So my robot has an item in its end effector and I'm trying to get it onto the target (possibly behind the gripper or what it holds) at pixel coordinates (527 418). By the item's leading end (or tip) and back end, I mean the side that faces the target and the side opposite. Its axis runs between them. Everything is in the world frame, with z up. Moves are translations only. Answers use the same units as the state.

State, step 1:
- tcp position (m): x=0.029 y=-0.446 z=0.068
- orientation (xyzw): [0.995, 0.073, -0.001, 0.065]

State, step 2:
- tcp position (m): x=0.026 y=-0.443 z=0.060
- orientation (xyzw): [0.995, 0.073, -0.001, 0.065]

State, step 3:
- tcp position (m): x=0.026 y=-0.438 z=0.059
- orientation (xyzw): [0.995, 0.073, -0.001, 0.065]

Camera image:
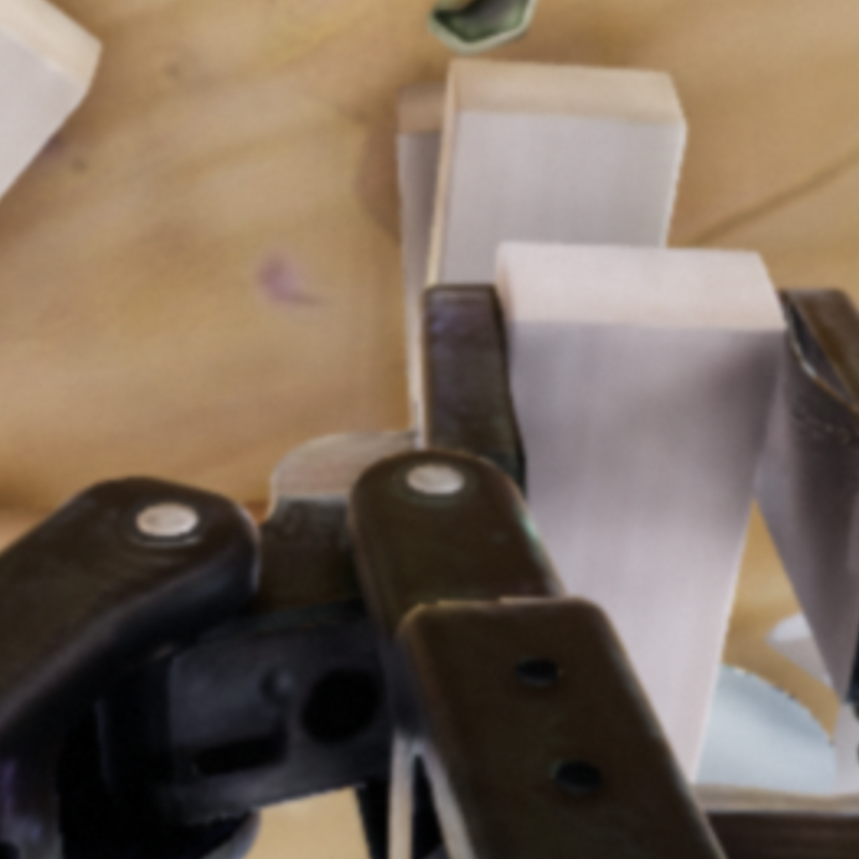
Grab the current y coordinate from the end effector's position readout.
-0.438 m
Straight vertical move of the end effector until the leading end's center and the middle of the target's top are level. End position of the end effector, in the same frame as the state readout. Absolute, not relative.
x=0.026 y=-0.438 z=0.034
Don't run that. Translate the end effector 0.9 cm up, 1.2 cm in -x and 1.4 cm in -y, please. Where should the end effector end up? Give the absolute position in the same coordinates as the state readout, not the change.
x=0.014 y=-0.452 z=0.068
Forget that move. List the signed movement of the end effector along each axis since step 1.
x=-0.003 y=0.008 z=-0.009
